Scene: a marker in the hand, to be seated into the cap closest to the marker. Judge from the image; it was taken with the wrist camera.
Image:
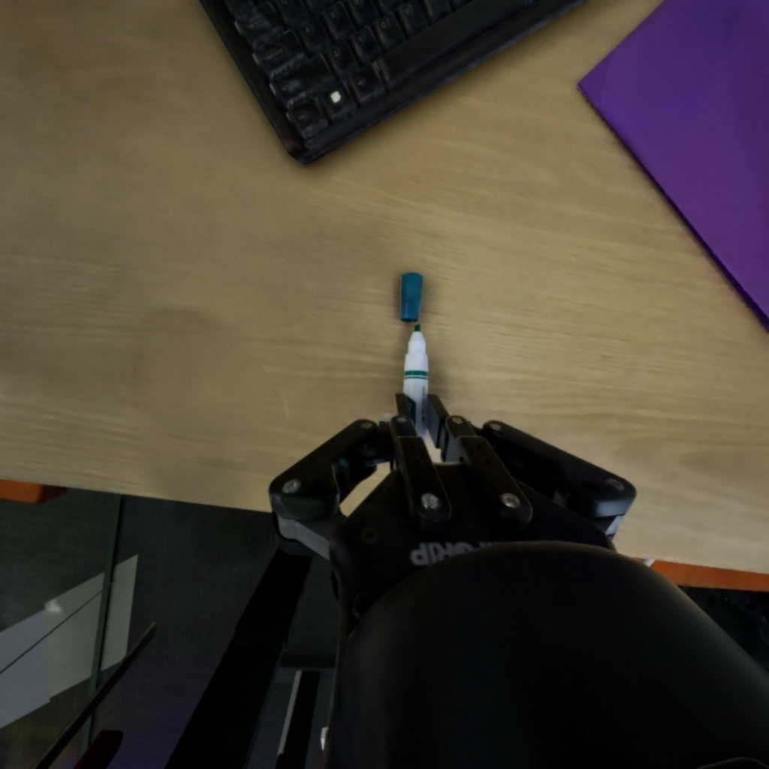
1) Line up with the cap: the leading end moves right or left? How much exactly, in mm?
Left, 7 mm
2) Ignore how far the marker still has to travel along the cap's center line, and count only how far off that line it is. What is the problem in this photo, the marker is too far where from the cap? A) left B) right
B
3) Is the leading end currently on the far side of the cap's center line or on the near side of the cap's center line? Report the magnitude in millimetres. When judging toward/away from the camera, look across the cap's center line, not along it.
Hard to tell from this view: probably between 15 mm to the near side and 1 mm to the near side. I'd look again from closer, or from another side.
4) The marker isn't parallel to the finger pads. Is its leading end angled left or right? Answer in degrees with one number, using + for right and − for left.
2
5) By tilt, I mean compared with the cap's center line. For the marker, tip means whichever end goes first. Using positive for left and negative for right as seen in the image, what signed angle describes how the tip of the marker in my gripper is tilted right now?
2°
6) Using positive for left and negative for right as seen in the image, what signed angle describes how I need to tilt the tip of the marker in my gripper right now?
-2°
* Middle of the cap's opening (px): (409, 320)
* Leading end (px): (417, 323)
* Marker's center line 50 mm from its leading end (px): (416, 390)
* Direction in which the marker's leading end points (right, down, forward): [0.04, -0.99, 0.10]
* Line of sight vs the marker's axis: 70 deg
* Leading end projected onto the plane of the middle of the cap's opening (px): (418, 318)
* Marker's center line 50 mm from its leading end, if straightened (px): (413, 390)
